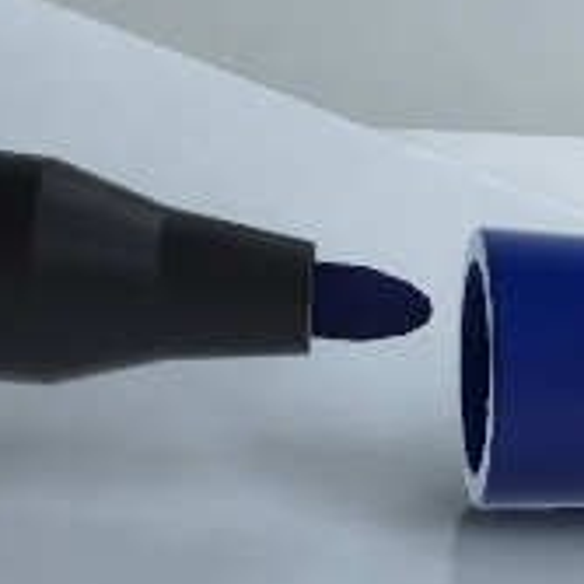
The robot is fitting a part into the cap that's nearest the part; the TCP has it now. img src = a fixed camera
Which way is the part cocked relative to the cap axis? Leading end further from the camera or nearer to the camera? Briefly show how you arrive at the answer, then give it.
Leading end at (433, 311)
20 mm back along its center line: (73, 275)
If it were straight, that would be at (69, 294)
The difference has a component of 2.9 px further from the camera
At about 2.04 px/mm, that's 2.9 / 2.04 = 1.4 mm
Its tail end leans asin(1.4 / 20) = 4° that way, so its leading end points nearer to the camera
Final answer: nearer
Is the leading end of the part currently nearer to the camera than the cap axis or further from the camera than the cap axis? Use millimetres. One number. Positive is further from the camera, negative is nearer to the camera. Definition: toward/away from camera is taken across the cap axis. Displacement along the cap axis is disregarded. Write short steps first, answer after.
Leading end at (433, 311), cap at (474, 368)
Gap along the axis ≈ 2.7 mm
Pushed straight in, it lands at (477, 313)
Its miss has a component of 3.2 px nearer to the camera
Scale that way ≈ 2.17 px/mm
Offset = 3.2 / 2.17 = 1.5 mm
Final answer: -1.5
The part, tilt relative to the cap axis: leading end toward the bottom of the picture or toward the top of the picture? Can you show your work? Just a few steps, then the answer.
Leading end at (433, 311)
20 mm back along its center line: (73, 275)
If it were straight, that would be at (69, 294)
The difference has a component of 19.6 px toward the top of the picture
At about 17.83 px/mm, that's 19.6 / 17.83 = 1.1 mm
Its tail end leans asin(1.1 / 20) = 3° that way, so its leading end points toward the bottom of the picture
Final answer: down
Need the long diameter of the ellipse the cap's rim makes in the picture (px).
216 px
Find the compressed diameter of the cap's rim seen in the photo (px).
29 px
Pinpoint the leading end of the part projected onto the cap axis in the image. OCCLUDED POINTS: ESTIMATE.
(431, 367)
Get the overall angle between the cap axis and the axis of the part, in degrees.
5°
